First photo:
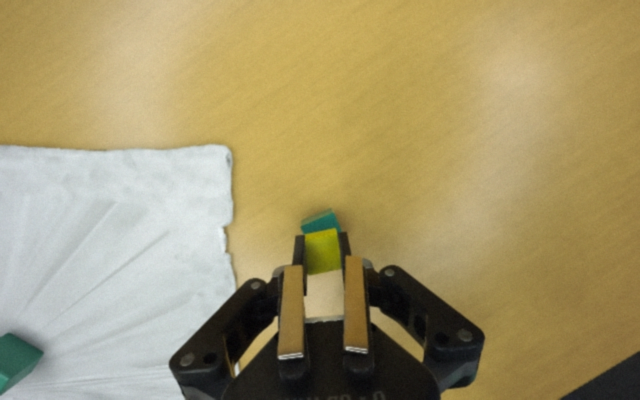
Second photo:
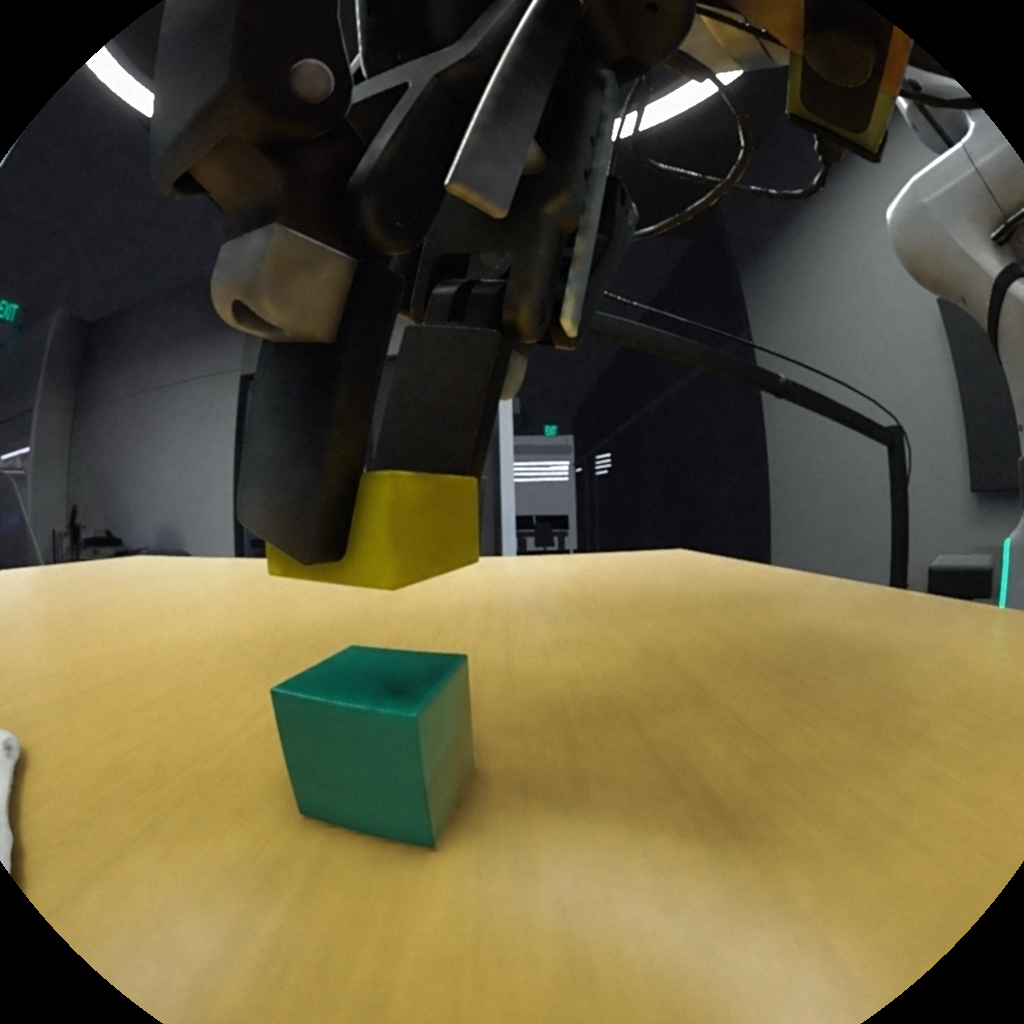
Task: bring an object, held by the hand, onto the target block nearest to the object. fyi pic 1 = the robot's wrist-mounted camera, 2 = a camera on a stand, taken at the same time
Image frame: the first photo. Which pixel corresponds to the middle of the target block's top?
[323, 235]
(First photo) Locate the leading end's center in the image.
[322, 248]
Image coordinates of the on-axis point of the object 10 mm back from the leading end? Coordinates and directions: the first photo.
[322, 252]
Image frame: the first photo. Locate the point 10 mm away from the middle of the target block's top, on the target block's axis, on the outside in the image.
[324, 238]
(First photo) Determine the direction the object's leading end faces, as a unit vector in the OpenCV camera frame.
[-0.01, -0.16, 0.99]
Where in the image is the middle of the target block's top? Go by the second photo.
[375, 671]
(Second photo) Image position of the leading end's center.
[376, 570]
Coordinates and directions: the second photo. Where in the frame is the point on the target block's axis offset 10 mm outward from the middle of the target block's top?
[370, 619]
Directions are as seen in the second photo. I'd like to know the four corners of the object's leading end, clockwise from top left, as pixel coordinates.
[266, 576], [365, 557], [480, 563], [394, 592]
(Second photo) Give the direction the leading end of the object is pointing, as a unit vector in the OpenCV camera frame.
[0.02, 1.00, 0.03]
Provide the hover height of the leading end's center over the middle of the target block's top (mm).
19 mm
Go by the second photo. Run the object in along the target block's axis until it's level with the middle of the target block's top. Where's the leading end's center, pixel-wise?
[385, 681]
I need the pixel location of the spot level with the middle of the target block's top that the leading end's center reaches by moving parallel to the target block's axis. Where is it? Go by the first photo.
[321, 241]
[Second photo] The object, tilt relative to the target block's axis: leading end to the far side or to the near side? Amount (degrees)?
Far side, 2.2°
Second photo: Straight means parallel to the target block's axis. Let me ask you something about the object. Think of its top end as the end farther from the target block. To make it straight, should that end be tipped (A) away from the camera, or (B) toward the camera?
A
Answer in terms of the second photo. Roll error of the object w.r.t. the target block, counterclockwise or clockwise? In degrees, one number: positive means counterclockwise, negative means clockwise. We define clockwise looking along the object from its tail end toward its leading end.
-10.8
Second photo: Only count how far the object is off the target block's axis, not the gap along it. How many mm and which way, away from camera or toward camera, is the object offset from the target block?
5 mm toward the camera.
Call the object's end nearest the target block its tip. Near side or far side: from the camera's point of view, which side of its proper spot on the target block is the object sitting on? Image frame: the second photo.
Near side
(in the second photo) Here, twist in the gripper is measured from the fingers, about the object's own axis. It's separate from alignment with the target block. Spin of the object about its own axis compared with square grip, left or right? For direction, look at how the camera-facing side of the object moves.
Right
